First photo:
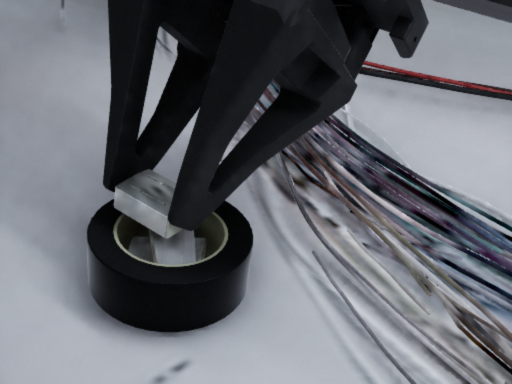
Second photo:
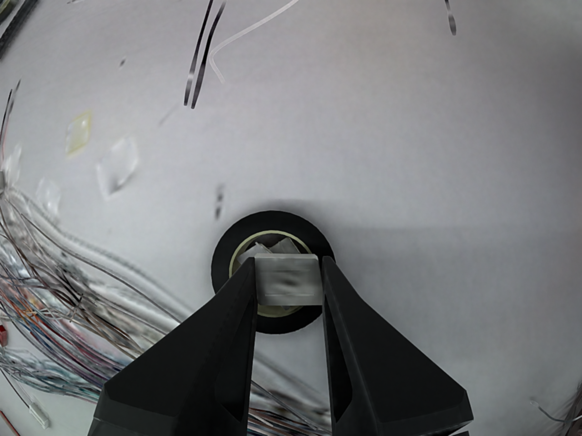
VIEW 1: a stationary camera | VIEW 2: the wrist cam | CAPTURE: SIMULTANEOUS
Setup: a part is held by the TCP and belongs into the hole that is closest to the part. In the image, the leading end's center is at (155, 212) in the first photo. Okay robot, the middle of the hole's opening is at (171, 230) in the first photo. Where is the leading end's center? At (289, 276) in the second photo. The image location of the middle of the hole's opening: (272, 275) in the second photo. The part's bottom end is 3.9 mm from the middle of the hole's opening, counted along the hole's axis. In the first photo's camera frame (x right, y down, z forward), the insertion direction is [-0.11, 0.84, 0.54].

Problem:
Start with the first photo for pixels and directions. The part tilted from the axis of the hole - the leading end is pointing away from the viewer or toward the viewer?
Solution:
toward
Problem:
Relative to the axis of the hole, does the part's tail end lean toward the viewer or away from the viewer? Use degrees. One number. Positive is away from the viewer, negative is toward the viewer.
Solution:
5
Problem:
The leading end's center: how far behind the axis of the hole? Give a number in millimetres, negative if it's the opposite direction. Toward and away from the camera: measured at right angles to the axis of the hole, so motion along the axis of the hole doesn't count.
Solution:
5
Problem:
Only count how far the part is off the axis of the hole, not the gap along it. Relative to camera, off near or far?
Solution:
Far
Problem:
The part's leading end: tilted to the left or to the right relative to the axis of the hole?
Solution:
left
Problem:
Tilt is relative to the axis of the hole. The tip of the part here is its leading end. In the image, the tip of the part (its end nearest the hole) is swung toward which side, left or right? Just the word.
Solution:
left
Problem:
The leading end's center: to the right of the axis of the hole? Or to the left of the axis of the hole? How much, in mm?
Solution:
6 mm left
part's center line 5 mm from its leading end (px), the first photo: (156, 200)
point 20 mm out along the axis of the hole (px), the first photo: (173, 181)
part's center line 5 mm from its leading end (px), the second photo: (289, 279)
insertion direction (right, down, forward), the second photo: [0.02, 0.04, 1.00]
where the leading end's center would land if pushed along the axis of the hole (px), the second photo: (290, 274)
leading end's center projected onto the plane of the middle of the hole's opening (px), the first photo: (154, 221)
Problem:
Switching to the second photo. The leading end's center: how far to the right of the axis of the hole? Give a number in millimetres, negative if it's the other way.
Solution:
8
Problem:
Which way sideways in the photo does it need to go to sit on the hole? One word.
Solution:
left
